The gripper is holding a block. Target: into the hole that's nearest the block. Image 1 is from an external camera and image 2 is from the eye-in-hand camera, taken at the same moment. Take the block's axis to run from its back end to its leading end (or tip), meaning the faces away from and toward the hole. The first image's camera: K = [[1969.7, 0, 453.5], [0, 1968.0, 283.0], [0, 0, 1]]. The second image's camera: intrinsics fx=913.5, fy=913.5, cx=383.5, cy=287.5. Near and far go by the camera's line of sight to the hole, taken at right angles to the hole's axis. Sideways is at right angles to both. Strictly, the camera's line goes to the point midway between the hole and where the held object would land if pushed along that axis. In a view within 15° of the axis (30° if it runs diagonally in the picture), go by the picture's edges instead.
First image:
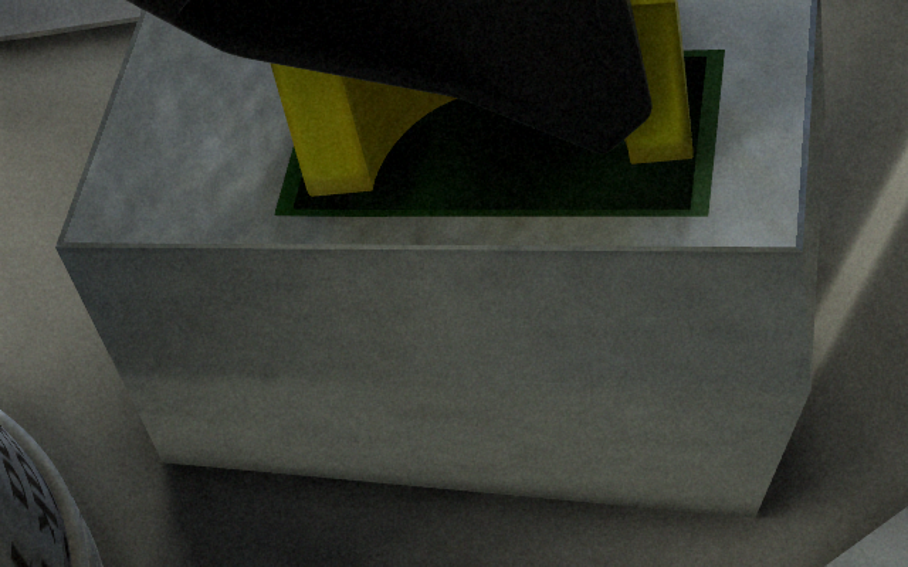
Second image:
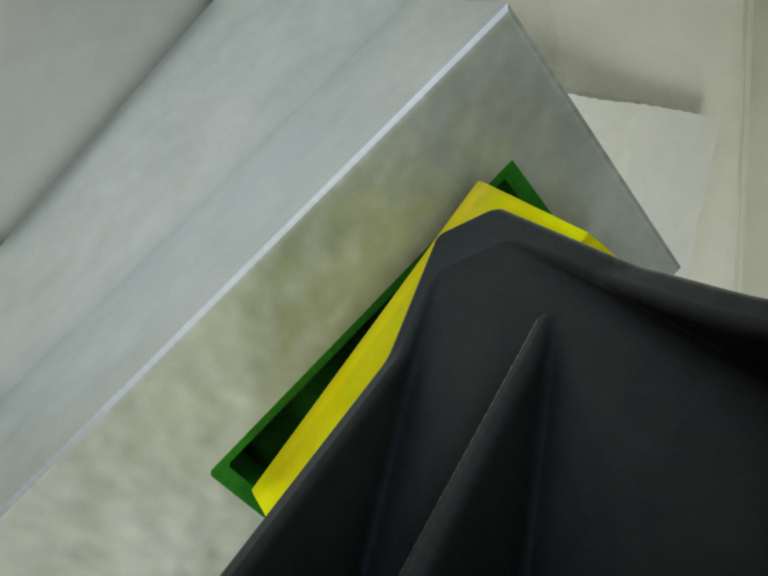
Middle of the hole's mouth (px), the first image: (501, 132)
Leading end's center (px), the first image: (499, 112)
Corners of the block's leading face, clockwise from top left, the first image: (321, 69), (681, 29), (693, 160), (310, 199)
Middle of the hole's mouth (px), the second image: (427, 380)
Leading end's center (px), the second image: (425, 380)
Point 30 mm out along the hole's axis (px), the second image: (522, 460)
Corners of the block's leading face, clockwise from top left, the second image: (476, 180), (587, 282), (380, 563), (246, 489)
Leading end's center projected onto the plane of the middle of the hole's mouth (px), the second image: (419, 374)
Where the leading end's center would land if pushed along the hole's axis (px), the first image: (501, 123)

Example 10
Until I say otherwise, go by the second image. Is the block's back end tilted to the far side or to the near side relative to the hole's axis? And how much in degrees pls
Near side, 1°

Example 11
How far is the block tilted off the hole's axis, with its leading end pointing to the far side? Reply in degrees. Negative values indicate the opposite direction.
+1

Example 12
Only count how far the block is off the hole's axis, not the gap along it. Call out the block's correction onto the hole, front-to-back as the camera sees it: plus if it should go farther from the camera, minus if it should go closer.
+2 mm

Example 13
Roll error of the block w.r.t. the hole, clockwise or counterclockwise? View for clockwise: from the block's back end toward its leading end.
Counterclockwise

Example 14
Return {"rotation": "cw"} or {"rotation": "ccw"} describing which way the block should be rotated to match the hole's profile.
{"rotation": "cw"}

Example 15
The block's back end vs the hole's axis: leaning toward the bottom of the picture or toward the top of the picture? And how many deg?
Up, 1°

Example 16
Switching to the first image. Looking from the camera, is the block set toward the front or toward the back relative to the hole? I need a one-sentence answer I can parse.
It is set toward the back.

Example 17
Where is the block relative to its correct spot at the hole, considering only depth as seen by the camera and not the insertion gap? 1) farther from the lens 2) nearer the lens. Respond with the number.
1
